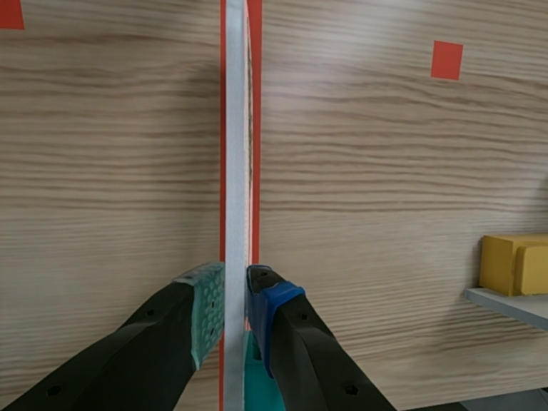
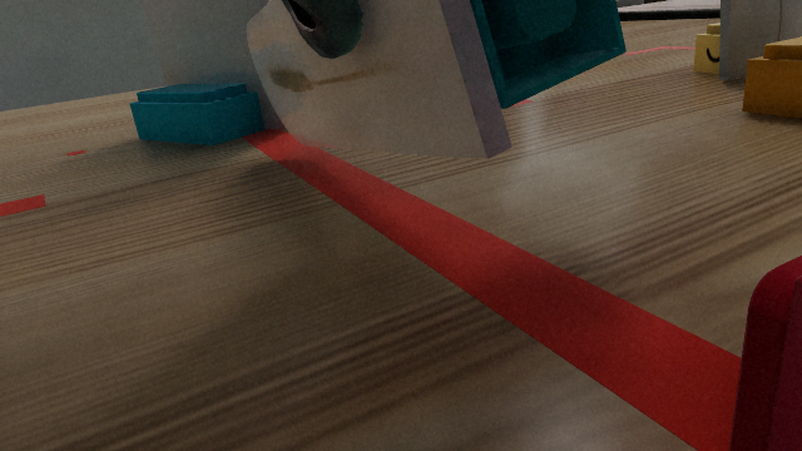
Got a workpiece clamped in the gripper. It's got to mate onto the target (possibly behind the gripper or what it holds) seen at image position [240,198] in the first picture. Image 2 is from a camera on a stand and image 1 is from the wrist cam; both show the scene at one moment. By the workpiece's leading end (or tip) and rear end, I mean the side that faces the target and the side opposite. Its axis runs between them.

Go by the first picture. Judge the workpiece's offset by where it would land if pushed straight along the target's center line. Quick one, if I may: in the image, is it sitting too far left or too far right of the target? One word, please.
right
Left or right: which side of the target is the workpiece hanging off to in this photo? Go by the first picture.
right
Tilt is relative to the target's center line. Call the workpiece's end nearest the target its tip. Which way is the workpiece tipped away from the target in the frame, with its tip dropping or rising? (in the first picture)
dropping
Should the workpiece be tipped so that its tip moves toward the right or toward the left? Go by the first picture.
Its tip should move toward the left.
